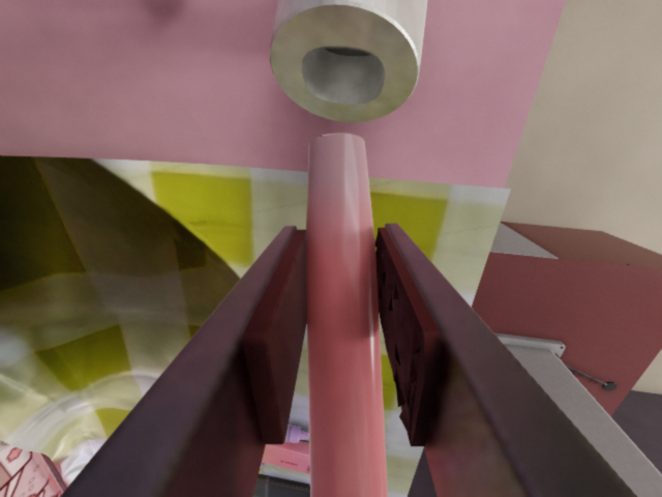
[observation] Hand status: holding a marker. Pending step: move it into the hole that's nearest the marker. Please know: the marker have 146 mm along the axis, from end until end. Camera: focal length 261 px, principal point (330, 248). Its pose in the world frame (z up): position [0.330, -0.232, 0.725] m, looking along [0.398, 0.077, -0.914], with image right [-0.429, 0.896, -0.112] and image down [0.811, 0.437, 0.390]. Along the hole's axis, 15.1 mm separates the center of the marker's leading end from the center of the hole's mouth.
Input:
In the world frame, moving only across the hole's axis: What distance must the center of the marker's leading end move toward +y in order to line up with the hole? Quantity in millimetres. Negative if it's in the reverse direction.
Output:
-1.3
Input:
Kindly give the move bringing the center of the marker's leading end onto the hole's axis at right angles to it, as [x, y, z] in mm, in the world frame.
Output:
[-2.7, -1.3, 5.1]
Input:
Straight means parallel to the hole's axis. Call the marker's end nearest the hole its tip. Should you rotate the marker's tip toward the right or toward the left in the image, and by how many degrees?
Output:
Toward the right, 10°
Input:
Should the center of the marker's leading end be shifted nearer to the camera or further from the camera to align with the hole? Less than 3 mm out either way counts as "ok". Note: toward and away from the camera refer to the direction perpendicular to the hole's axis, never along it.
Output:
Nearer
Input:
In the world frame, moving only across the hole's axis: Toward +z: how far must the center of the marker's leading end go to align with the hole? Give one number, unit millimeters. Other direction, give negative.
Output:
+5.1
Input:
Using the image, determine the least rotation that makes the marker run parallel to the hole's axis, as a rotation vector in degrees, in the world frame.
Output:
[5, 1, -9]
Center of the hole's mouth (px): (342, 79)
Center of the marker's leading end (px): (336, 142)
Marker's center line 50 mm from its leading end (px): (342, 319)
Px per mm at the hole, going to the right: 3.7
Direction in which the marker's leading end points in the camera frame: [-0.03, -0.99, 0.11]
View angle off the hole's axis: 51 degrees
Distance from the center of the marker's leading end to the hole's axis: 5.9 mm
